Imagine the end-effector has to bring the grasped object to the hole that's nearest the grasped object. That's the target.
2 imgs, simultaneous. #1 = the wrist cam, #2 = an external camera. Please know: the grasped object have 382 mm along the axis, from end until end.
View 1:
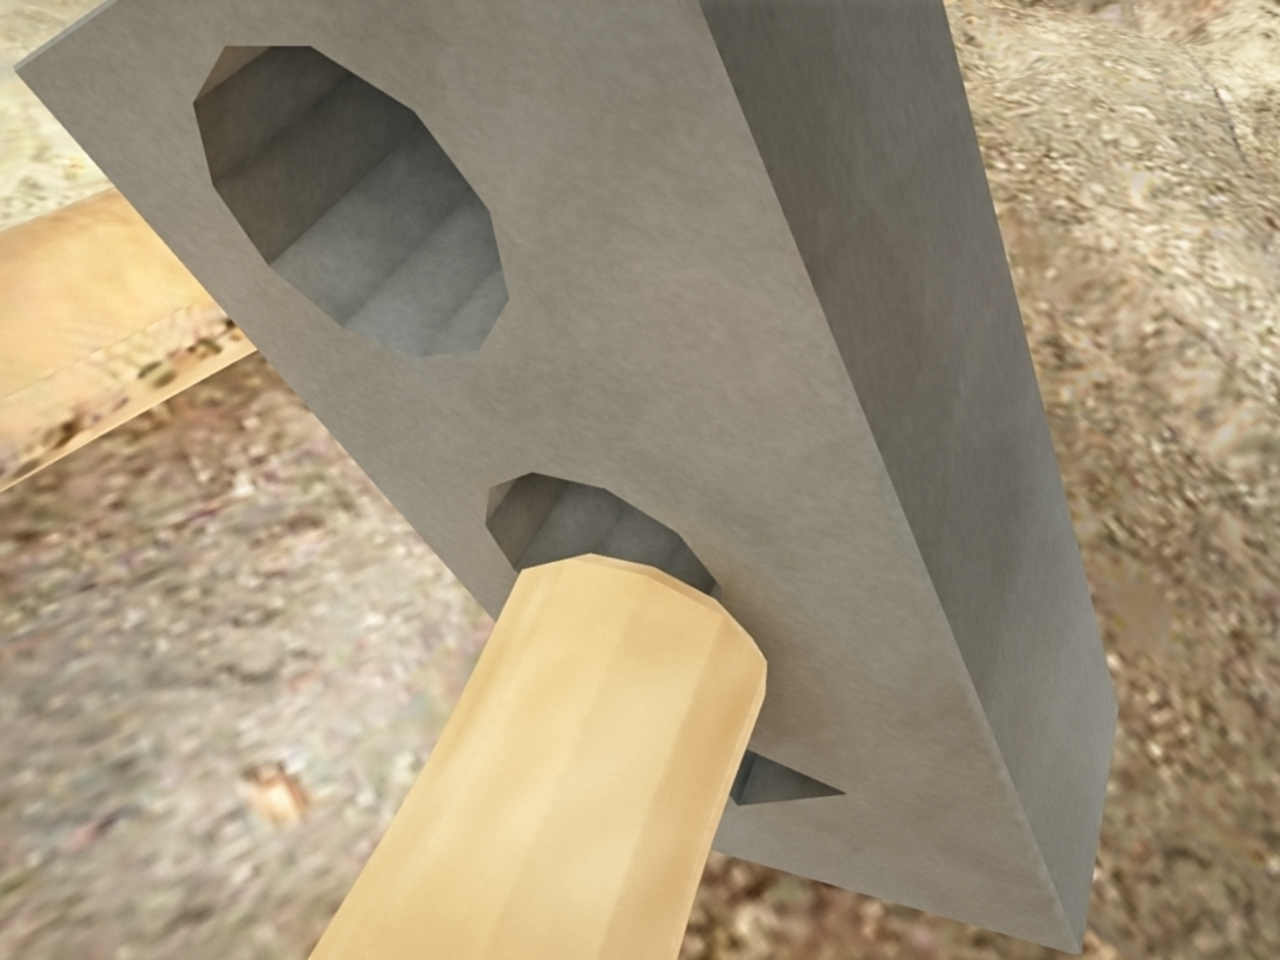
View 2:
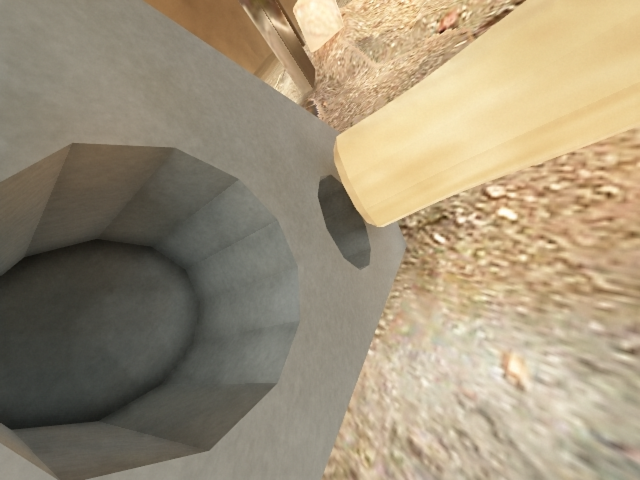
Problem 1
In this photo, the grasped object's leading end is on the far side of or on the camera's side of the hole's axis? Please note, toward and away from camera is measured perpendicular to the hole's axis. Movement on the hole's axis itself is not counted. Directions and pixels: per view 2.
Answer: far side
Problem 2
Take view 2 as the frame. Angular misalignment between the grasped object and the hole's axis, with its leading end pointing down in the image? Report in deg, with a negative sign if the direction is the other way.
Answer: 1
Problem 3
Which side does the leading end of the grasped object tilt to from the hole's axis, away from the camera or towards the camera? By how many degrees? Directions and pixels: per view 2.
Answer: towards, 4°
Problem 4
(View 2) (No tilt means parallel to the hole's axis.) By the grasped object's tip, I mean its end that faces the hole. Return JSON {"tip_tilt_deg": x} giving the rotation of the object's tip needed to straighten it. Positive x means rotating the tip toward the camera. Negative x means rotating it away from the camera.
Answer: {"tip_tilt_deg": -4}
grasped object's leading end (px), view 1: (646, 620)
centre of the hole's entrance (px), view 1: (600, 566)
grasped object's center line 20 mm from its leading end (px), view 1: (581, 774)
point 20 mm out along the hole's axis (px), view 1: (525, 696)
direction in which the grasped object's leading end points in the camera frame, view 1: [0.36, -0.77, 0.53]
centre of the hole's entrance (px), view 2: (347, 220)
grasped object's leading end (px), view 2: (354, 187)
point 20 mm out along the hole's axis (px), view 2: (406, 194)
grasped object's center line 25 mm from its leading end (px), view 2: (432, 144)
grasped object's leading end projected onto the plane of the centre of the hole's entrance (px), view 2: (339, 195)
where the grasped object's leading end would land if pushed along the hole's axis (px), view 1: (666, 581)
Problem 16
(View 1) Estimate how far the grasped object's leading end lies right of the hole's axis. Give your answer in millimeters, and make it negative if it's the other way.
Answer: 8
